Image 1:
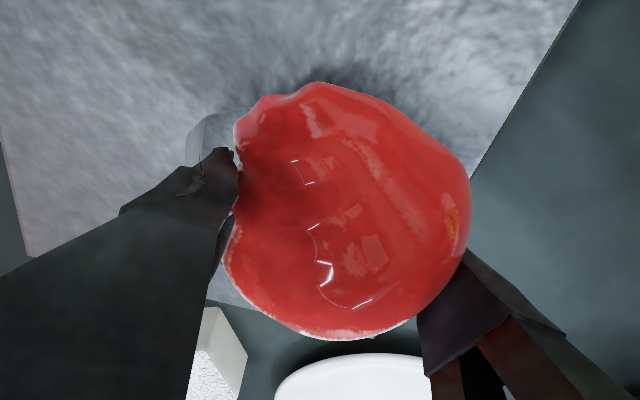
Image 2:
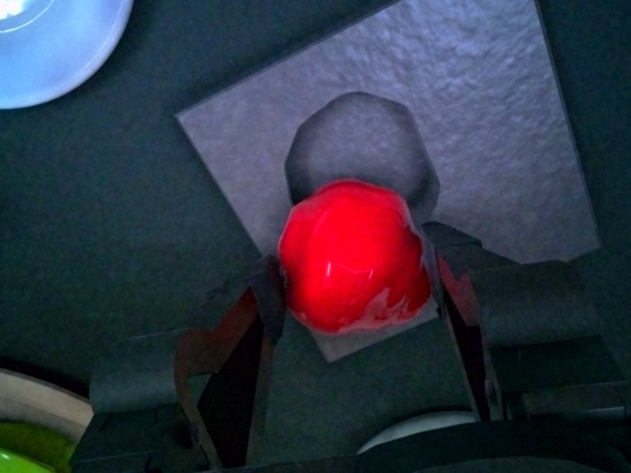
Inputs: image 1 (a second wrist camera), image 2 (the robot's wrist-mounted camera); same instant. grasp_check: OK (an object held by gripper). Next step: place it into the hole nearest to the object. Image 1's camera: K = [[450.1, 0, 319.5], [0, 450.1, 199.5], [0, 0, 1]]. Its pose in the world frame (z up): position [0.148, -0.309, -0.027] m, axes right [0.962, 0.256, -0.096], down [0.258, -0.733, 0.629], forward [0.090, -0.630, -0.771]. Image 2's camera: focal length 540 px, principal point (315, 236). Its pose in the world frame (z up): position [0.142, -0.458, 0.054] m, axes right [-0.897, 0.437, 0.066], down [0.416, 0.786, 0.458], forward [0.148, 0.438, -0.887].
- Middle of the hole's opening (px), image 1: (268, 206)
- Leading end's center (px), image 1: (332, 198)
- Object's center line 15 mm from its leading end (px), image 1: (334, 254)
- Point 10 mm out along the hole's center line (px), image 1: (261, 232)
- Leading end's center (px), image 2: (356, 256)
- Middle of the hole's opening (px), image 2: (362, 176)
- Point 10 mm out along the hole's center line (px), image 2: (367, 188)
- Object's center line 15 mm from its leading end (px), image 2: (356, 280)
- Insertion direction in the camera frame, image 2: [-0.07, -0.46, 0.89]
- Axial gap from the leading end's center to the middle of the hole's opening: 13.9 mm
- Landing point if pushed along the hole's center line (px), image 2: (351, 237)
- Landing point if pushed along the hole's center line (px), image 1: (336, 161)
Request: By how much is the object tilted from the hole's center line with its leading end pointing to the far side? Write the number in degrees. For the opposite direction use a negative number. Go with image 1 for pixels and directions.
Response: -4
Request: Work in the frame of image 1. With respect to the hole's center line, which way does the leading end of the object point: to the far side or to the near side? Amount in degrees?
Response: 4 deg to the near side
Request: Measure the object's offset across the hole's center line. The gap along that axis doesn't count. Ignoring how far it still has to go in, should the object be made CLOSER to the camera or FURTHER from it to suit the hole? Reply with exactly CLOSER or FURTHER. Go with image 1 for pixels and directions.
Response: FURTHER
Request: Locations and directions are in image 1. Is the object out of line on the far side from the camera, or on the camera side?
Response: On the camera side, 18.3 mm.
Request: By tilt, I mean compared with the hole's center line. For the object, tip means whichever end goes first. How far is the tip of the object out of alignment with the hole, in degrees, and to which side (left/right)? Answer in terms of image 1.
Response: 7 degrees, left
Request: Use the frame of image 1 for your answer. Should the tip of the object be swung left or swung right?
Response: It should be swung right.
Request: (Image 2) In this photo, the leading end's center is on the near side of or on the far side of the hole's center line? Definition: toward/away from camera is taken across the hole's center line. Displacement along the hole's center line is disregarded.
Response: Far side
